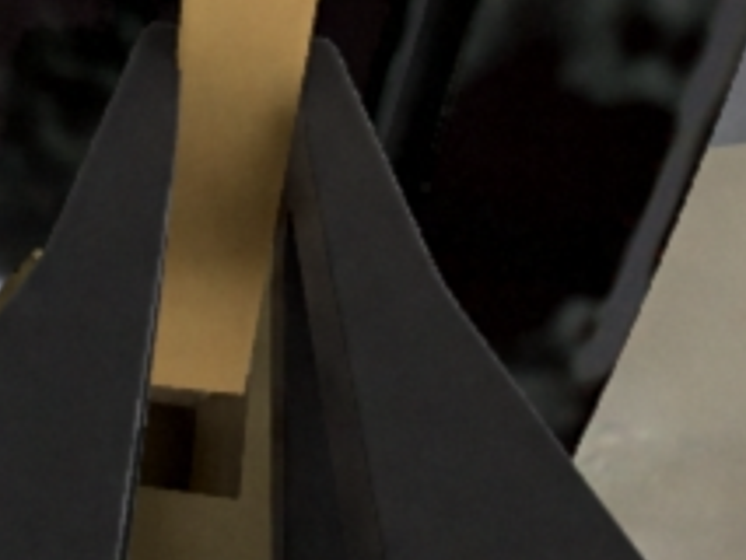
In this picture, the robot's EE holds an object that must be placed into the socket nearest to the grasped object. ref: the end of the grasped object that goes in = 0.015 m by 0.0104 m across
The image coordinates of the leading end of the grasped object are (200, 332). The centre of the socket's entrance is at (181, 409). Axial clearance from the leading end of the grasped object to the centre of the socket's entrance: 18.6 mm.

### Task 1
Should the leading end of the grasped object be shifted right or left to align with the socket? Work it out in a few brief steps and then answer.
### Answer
Leading end at (200, 332), socket at (181, 409)
Gap along the axis ≈ 18.6 mm
Pushed straight in, it lands at (167, 379)
Its miss has a component of 14.2 px left
Scale that way ≈ 8.09 px/mm
Offset = 14.2 / 8.09 = 1.8 mm
Answer: right

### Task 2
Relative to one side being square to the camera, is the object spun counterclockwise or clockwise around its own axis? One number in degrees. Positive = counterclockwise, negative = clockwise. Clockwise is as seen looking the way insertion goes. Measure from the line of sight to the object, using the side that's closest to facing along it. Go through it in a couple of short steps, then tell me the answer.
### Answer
Across its leading end, its midline runs from (153, 327) to (247, 337)
Square to the camera, that would run from (153, 326) to (247, 339)
So it's rolled about 2° counterclockwise
Answer: 2

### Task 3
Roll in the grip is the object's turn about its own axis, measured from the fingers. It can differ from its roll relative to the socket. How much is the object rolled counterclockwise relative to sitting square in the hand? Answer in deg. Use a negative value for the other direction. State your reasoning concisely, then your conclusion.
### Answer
Across its leading end, its midline runs from (153, 327) to (247, 337)
Square in the fingers, that would run from (153, 329) to (247, 335)
So it's rolled about 3° clockwise
Answer: -3

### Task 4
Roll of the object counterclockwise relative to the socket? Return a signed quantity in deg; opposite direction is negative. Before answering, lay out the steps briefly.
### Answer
Across its leading end, its midline runs from (153, 327) to (247, 337)
Matched to the socket, that would run from (153, 328) to (247, 336)
So it's rolled about 1° clockwise
Answer: -1

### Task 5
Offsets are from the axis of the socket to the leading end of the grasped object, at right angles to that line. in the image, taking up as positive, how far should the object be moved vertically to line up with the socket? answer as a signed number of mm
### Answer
-3.7 mm

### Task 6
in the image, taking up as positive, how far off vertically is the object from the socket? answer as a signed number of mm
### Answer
+3.7 mm

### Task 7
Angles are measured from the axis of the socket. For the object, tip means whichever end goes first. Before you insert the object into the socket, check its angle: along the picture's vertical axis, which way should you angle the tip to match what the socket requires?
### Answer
Up

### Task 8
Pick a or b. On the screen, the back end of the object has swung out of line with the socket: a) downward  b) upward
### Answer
b

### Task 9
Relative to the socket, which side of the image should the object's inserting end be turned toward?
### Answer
Left
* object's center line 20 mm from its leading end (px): (215, 222)
